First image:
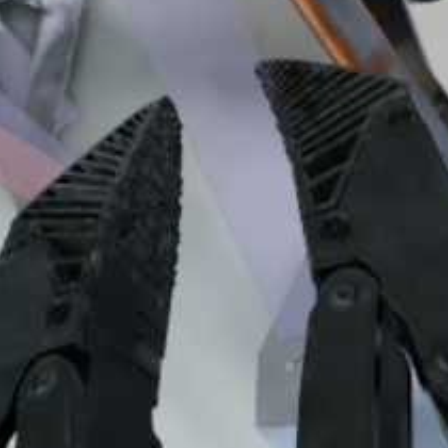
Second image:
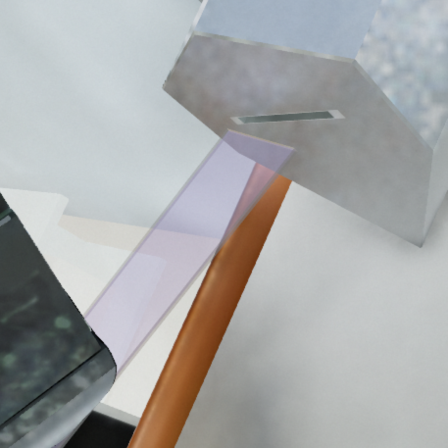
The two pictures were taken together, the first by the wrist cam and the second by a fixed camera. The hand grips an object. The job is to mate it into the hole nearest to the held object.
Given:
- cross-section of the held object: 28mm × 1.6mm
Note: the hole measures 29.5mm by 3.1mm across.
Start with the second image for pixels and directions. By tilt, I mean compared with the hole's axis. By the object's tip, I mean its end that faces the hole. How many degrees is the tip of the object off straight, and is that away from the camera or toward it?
6.8°, toward the camera

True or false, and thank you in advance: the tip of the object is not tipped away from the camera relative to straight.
True

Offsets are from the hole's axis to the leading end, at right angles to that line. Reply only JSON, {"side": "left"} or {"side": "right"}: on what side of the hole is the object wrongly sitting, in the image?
{"side": "left"}

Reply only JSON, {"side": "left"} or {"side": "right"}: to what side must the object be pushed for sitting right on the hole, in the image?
{"side": "right"}

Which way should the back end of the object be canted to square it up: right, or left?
It should be canted right.

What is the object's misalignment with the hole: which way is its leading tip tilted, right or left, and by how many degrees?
Right, 13.5 degrees

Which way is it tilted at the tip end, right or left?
right
